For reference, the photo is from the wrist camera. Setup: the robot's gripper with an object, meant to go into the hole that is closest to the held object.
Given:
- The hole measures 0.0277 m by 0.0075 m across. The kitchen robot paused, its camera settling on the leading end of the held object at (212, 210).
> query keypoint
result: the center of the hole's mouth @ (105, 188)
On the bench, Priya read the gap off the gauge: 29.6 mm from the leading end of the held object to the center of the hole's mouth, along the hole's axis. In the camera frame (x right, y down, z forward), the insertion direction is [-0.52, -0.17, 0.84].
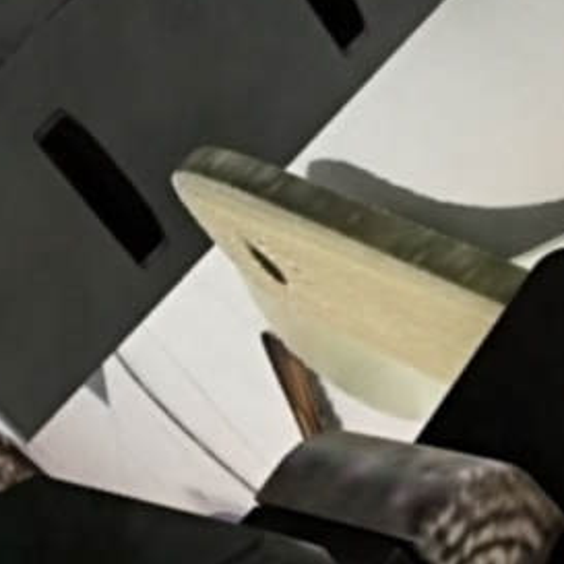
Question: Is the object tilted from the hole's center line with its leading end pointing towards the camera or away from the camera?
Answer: away

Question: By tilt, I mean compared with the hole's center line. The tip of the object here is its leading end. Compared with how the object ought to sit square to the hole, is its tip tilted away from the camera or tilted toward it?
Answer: Away from the camera

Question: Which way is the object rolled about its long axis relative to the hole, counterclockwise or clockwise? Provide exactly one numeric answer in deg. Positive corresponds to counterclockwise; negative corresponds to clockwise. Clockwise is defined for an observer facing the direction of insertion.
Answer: 0

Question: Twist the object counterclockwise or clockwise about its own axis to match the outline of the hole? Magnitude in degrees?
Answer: 0°

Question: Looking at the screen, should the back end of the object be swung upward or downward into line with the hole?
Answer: upward

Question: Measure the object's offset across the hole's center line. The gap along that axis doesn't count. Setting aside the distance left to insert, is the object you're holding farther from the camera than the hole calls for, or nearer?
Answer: Farther

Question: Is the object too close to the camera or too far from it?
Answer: Too far
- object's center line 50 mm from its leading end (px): (398, 284)
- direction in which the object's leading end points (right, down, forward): [-0.44, -0.25, 0.86]
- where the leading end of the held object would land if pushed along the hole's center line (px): (119, 192)
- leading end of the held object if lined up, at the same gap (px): (197, 206)
